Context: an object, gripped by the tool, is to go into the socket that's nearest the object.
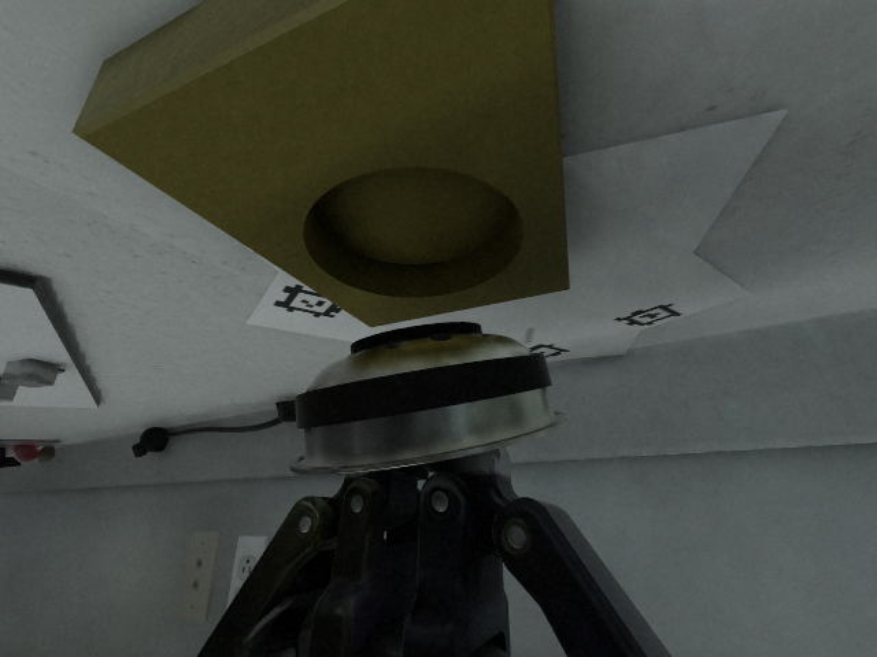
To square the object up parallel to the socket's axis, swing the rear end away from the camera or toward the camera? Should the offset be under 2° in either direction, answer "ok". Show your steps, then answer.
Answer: If it were straight, the object would be seen about 70° from end-on
It's seen about 81° from end-on
Its rear end leans 81 - 70 = 11° away from the camera, so its leading end points toward the camera
Answer: Toward
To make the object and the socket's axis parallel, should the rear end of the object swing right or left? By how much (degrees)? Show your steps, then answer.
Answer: Leading end at [416, 338]
30 mm back along its center line: [431, 432]
If it were straight, that would be at [419, 434]
The difference has a component of 12.6 px right
At about 3.33 px/mm, that's 12.6 / 3.33 = 3.8 mm
Its rear end leans asin(3.8 / 30) = 7° that way, so its leading end points left
Answer: Left, 7°
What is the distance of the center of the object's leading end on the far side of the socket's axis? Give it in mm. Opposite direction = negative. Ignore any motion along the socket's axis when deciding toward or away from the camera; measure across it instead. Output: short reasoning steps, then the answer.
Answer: Leading end at [416, 338], socket at [415, 249]
Gap along the axis ≈ 38.9 mm
Pushed straight in, it lands at [413, 237]
Its miss has a component of 12.5 px toward the camera
Scale that way ≈ 1.58 px/mm
Offset = 12.5 / 1.58 = 7.9 mm
Answer: -7.9
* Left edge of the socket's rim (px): [307, 251]
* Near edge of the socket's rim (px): [413, 166]
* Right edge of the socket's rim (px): [520, 248]
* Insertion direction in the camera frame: [-0.05, -0.93, 0.37]
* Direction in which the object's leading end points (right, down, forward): [-0.16, -0.97, 0.17]
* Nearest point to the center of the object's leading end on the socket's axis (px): [418, 345]
